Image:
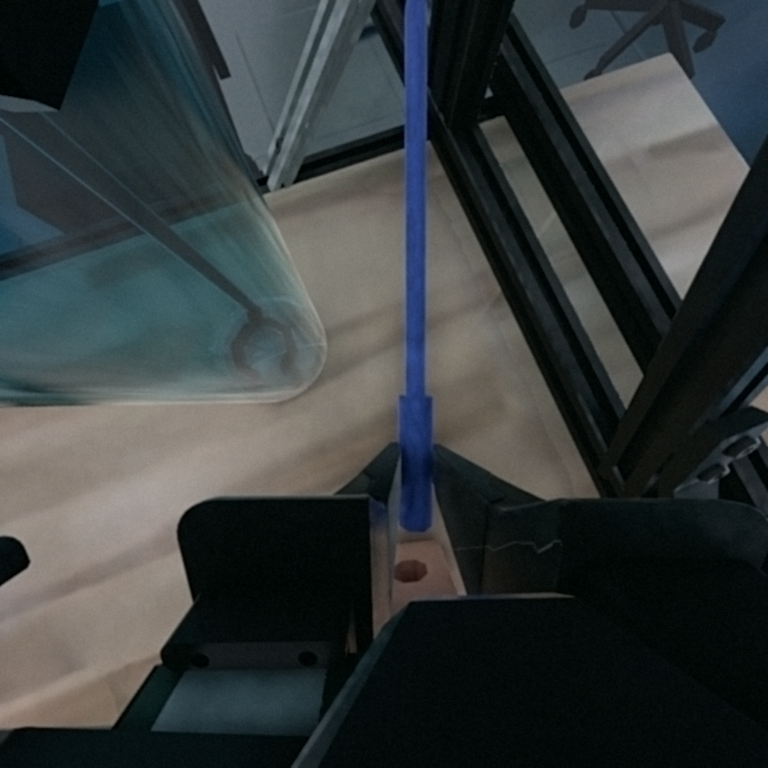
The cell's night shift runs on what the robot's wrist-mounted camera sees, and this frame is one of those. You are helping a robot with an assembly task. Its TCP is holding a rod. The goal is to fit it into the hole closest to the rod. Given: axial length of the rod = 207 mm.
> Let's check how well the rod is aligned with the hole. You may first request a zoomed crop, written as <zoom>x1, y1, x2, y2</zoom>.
<zoom>320, 400, 550, 630</zoom>
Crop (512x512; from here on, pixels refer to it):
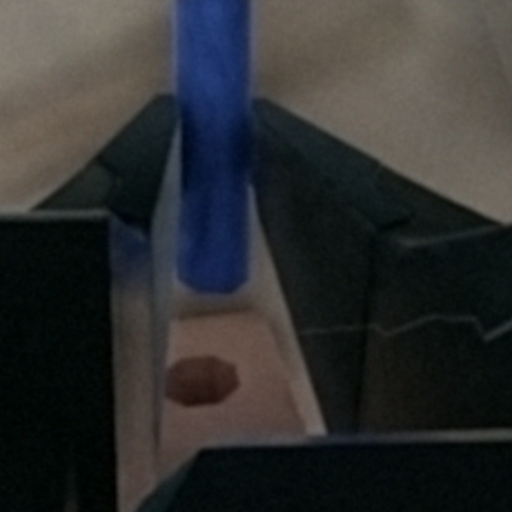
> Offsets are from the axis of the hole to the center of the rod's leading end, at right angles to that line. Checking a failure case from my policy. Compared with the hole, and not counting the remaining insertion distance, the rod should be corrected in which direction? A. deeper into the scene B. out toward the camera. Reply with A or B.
A
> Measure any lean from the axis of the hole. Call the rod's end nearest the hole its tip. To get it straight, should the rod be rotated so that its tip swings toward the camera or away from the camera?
Toward the camera
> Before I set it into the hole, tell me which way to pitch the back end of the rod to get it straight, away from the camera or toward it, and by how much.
Away from the camera by 11°
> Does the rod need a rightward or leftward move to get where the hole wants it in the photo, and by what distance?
Leftward, 5 mm
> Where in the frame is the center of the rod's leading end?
(211, 271)
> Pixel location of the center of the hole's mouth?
(199, 379)
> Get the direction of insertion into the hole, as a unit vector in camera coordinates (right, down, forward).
[0.11, 0.98, -0.14]
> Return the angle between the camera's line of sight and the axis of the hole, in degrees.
60°
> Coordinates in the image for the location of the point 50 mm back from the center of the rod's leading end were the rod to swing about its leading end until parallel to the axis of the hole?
(180, 16)
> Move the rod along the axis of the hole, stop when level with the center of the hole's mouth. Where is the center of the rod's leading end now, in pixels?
(225, 390)
